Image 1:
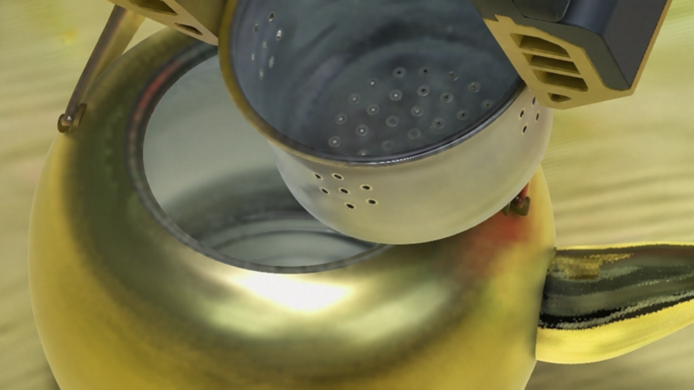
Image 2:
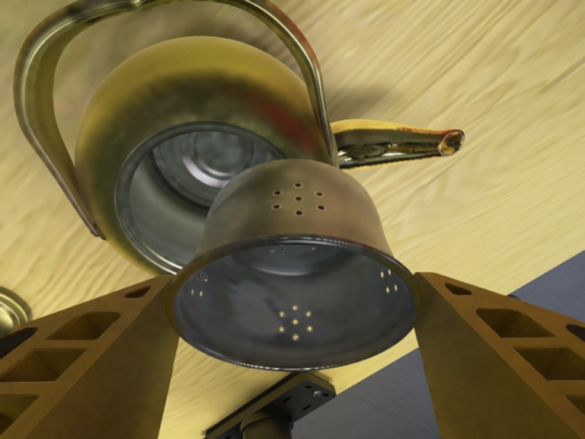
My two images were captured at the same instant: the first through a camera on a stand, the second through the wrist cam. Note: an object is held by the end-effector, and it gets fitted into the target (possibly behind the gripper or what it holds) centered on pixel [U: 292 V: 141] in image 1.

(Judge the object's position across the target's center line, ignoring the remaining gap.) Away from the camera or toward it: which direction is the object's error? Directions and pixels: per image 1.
Toward the camera.
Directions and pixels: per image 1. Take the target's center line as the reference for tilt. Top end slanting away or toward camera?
toward
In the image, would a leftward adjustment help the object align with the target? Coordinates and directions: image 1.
Yes
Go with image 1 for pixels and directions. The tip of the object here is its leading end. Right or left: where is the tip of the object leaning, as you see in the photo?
right
